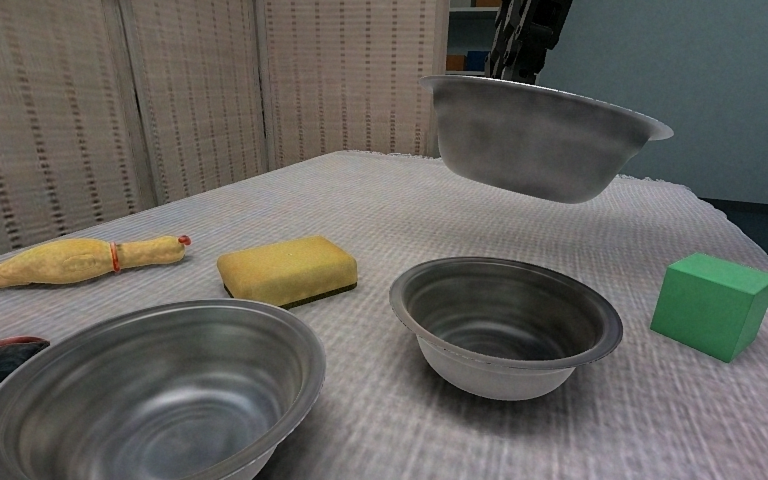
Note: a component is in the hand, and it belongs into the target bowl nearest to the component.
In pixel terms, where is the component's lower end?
(511, 189)
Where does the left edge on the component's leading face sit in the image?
(451, 173)
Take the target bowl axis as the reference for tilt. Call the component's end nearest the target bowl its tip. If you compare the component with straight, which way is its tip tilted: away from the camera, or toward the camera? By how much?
Toward the camera, 10 degrees
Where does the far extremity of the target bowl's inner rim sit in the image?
(504, 262)
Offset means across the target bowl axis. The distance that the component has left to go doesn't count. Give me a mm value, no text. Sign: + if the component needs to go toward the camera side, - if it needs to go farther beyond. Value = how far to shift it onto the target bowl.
11.7
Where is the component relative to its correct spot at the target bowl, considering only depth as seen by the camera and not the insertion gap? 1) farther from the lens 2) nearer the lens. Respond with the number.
1
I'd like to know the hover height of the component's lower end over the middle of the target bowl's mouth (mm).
65.5
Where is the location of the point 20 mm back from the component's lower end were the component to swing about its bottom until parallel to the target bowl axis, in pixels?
(516, 154)
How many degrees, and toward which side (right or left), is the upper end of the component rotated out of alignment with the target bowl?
9° to the right
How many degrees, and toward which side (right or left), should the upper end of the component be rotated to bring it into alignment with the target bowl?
9° to the left
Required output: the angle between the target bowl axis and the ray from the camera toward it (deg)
63
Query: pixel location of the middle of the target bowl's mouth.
(499, 299)
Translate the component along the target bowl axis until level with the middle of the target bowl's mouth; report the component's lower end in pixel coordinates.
(497, 290)
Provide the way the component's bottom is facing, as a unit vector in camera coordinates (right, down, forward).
[-0.23, 0.95, 0.22]
